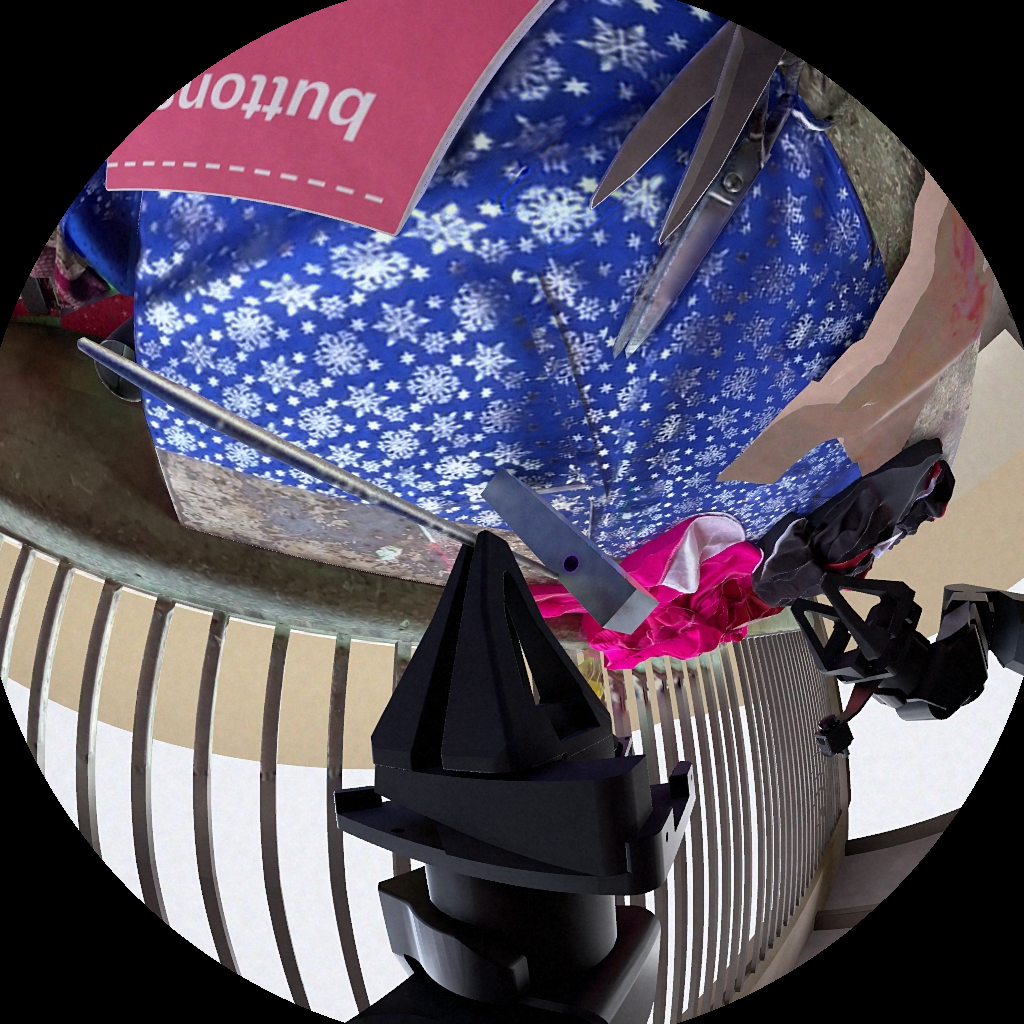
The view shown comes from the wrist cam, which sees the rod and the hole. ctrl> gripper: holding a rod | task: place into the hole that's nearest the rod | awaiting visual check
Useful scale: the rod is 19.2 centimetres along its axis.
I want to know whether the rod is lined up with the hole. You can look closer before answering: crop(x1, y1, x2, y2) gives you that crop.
crop(510, 510, 610, 610)
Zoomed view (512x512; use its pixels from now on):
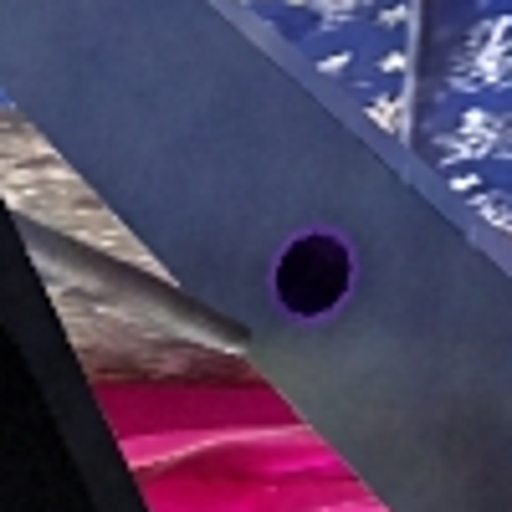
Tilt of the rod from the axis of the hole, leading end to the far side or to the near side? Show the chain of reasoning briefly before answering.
If it were straight, the rod would be seen about 34° from end-on
It's seen about 28° from end-on
Its back end leans 34 - 28 = 6° to the near side, so its leading end points to the far side
=> Far side
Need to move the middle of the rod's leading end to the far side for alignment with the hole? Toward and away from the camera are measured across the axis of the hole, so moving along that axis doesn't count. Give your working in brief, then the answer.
Leading end at (243, 341), hole at (312, 274)
Gap along the axis ≈ 0.2 mm
Pushed straight in, it lands at (245, 341)
Its miss has a component of 30.8 px to the far side
Scale that way ≈ 8.74 px/mm
Offset = 30.8 / 8.74 = 3.5 mm
=> No
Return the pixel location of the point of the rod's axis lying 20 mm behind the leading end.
(144, 299)
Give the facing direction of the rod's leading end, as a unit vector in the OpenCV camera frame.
[0.53, 0.33, 0.78]
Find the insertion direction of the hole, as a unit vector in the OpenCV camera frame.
[0.61, 0.36, 0.71]
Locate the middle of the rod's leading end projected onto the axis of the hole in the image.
(311, 273)
